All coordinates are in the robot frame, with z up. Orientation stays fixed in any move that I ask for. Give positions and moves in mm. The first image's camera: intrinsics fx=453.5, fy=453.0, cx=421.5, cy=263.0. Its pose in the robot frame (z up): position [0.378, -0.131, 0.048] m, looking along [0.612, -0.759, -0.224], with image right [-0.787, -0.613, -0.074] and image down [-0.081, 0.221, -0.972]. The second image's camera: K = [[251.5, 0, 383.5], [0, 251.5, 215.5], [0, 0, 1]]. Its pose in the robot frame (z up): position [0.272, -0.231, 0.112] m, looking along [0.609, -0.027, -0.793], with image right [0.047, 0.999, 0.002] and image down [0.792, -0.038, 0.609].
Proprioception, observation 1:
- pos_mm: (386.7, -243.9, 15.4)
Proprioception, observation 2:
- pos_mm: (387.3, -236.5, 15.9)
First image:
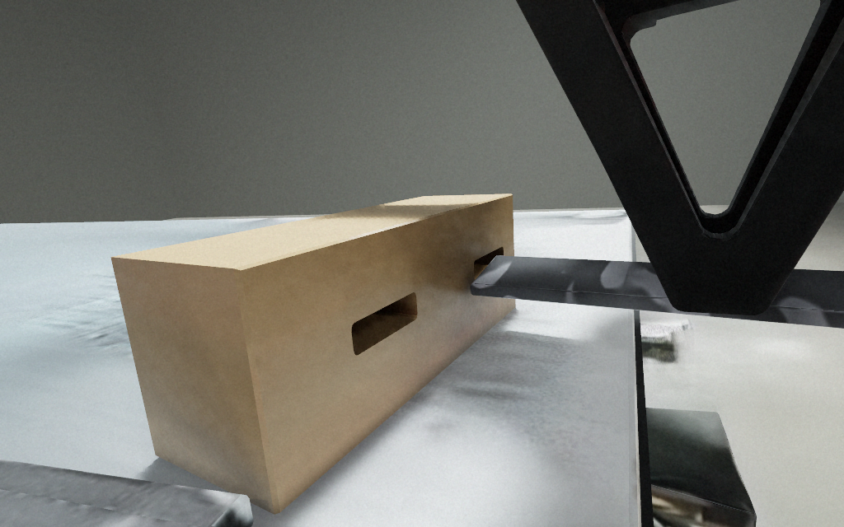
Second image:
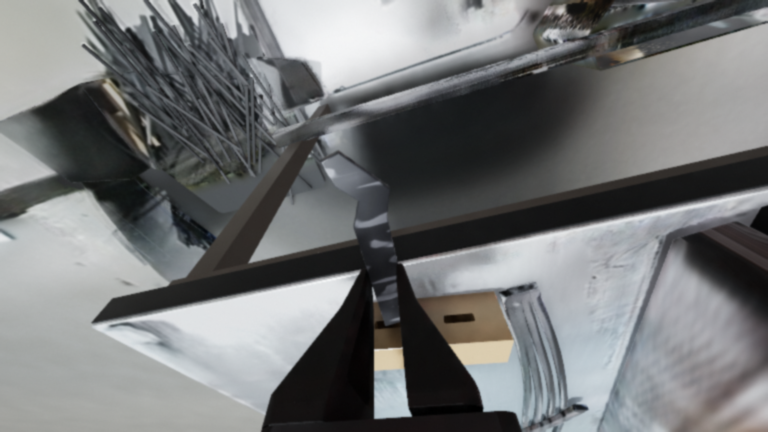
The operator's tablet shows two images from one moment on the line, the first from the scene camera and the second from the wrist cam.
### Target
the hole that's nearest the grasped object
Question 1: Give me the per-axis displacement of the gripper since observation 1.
(0.6, 7.4, 0.5)
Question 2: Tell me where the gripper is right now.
(387.3, -236.5, 15.9)
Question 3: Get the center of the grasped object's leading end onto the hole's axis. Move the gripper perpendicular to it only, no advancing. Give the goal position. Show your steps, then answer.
Now at (387.3, -236.5, 15.9)
Move by (0.7, -5.9, 1.4)
x: 387.3 + 0.7 = 388.0
y: -236.5 - 5.9 = -242.4
z: 15.9 + 1.4 = 17.3
Answer: (388.0, -242.4, 17.3)
